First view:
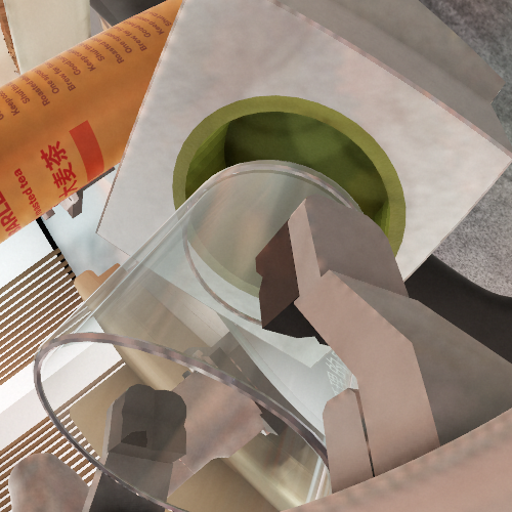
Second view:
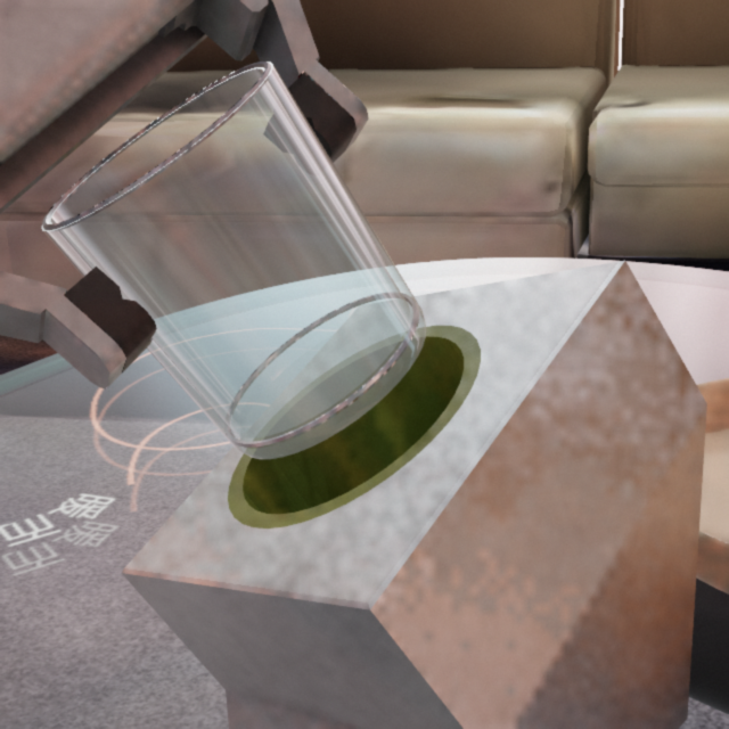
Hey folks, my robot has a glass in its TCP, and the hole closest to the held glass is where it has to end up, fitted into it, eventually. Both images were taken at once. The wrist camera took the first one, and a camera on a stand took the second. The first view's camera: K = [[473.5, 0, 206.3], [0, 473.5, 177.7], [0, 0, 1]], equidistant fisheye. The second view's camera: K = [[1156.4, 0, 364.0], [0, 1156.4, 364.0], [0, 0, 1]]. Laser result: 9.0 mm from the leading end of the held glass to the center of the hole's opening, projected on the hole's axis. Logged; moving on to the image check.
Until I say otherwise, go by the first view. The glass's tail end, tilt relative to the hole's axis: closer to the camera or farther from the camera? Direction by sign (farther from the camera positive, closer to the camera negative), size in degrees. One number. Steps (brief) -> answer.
Leading end at (278, 246)
50 mm back along its center line: (214, 378)
If it were straight, that would be at (214, 379)
The difference has a component of 1.3 px closer to the camera
At about 2.66 px/mm, that's 1.3 / 2.66 = 0.5 mm
Its tail end leans asin(0.5 / 50) = 1° that way, so its leading end points farther from the camera
Final answer: -1
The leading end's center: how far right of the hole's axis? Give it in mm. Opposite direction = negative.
3.1
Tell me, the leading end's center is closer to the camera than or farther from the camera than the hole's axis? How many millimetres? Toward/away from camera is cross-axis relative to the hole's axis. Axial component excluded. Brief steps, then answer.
The first view: leading end at (278, 246), hole at (282, 213)
The second view: leading end at (331, 381), hole at (350, 420)
Let g be the gap along the axis, d the offset away from the first view's camera, and s the offset to the right in the first view
s ≈ 3.1 mm
In the first view it looks 9.0 mm out along the axis: 0.56 g + 0.83 d - 0.02 s = 9.0
In the second view it looks 10.4 mm out along the axis: 0.91 g + 0.26 d + 0.31 s = 10.4
Solving: g = 9.0 mm, d = 4.9 mm
Final answer: farther, 4.9 mm
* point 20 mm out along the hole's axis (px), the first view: (263, 252)
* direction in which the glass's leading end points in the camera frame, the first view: [0.38, -0.44, 0.82]
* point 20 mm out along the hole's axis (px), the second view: (304, 357)
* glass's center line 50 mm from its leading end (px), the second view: (209, 216)
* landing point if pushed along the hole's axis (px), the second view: (350, 409)
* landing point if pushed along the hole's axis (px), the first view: (286, 229)
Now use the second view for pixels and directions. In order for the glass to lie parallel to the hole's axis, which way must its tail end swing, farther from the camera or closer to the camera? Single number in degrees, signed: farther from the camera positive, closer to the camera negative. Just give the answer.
0
